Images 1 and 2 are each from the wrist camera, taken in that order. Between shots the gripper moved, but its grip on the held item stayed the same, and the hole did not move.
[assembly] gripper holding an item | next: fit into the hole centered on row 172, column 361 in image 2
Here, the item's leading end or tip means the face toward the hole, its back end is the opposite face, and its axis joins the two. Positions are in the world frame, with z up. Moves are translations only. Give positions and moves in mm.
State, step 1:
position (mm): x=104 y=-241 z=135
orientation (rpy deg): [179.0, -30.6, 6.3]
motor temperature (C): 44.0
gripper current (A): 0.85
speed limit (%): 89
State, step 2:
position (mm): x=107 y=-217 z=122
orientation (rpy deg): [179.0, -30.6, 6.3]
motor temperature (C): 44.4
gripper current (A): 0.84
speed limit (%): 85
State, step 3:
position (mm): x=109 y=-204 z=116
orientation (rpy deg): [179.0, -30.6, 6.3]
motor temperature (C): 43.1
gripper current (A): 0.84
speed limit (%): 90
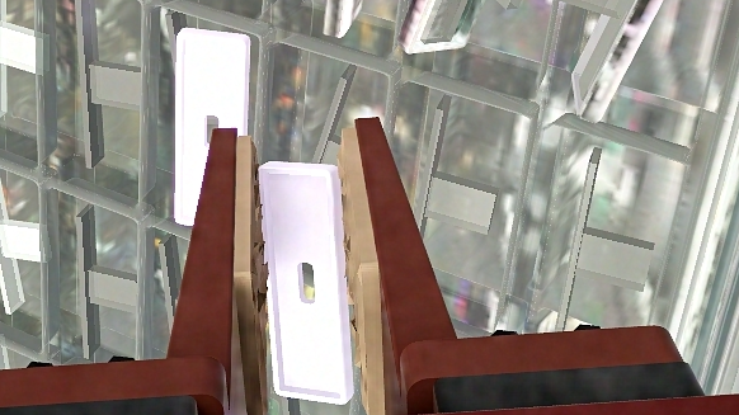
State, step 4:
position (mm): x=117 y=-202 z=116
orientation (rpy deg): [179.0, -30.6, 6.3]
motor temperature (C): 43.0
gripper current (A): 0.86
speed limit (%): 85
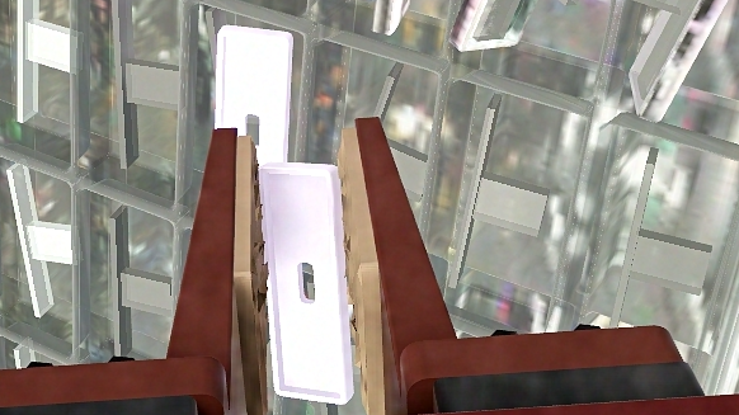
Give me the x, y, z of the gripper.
x=117 y=-202 z=116
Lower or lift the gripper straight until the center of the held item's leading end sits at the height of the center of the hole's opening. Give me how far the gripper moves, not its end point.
x=0 y=0 z=-22
